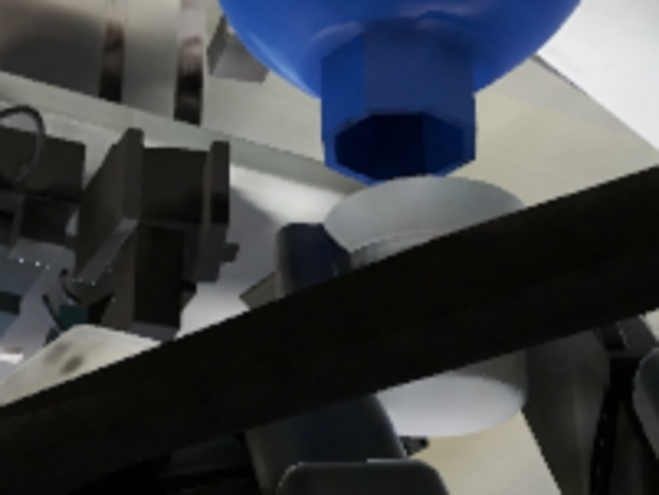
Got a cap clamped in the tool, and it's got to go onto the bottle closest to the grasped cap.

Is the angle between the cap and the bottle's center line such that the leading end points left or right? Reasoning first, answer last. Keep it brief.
Leading end at x=424, y=226
20 mm back along its center line: x=440, y=380
If it were straight, that would be at x=433, y=381
The difference has a component of 6.5 px right
At about 8.97 px/mm, that's 6.5 / 8.97 = 0.7 mm
Its rear end leans asin(0.7 / 20) = 2° that way, so its leading end points left
=> Left

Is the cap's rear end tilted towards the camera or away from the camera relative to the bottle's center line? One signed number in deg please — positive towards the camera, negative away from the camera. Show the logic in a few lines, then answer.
Leading end at x=424, y=226
20 mm back along its center line: x=440, y=380
If it were straight, that would be at x=433, y=381
The difference has a component of 1.0 px towards the camera
At about 3.26 px/mm, that's 1.0 / 3.26 = 0.3 mm
Its rear end leans asin(0.3 / 20) = 1° that way, so its leading end points away from the camera
=> +1

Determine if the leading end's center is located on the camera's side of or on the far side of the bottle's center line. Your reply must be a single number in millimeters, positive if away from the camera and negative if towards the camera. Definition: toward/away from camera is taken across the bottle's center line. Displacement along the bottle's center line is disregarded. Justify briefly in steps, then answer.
Leading end at x=424, y=226, bottle at x=399, y=148
Gap along the axis ≈ 10.1 mm
Pushed straight on, it lands at x=420, y=154
Its miss has a component of 7.6 px away from the camera
Scale that way ≈ 4.13 px/mm
Offset = 7.6 / 4.13 = 1.8 mm
=> +1.8

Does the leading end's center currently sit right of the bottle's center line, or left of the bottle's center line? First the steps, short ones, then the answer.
Leading end at x=424, y=226, bottle at x=399, y=148
Gap along the axis ≈ 10.1 mm
Pushed straight on, it lands at x=420, y=154
Its miss has a component of 21.3 px right
Scale that way ≈ 8.19 px/mm
Offset = 21.3 / 8.19 = 2.6 mm
=> Right

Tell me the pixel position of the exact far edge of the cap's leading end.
x=426, y=273
